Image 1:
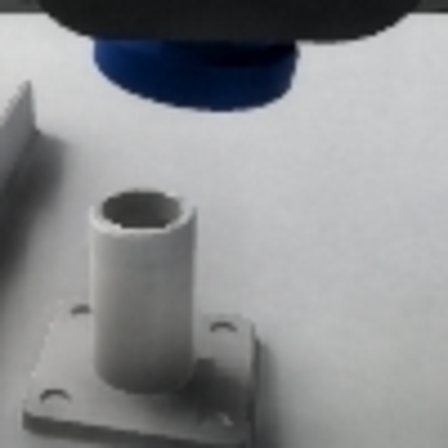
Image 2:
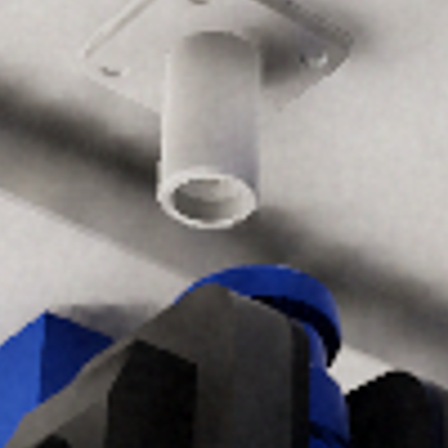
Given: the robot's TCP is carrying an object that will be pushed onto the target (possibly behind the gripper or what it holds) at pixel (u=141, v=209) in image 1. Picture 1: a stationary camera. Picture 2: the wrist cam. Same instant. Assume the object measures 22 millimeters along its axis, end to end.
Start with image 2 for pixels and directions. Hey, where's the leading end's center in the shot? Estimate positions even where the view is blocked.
(251, 318)
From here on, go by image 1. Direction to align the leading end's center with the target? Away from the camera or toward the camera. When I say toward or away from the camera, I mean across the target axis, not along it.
away
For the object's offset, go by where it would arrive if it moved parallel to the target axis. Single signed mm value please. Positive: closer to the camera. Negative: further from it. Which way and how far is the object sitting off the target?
2.2
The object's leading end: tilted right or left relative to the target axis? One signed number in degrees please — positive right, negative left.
-9
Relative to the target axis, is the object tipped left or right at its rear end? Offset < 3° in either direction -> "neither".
right
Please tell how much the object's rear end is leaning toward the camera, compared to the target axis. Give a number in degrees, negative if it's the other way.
1
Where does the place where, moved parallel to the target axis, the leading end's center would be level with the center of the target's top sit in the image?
(187, 224)
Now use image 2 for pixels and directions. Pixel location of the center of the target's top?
(208, 200)
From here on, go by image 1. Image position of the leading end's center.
(188, 72)
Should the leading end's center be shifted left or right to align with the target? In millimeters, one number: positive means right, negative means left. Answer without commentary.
-3.4
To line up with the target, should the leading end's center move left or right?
left
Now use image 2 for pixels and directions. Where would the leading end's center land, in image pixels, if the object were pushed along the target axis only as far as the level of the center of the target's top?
(253, 189)
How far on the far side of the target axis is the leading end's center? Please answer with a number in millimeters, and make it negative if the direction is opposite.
-1.8
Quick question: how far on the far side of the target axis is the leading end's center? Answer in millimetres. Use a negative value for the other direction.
-1.8
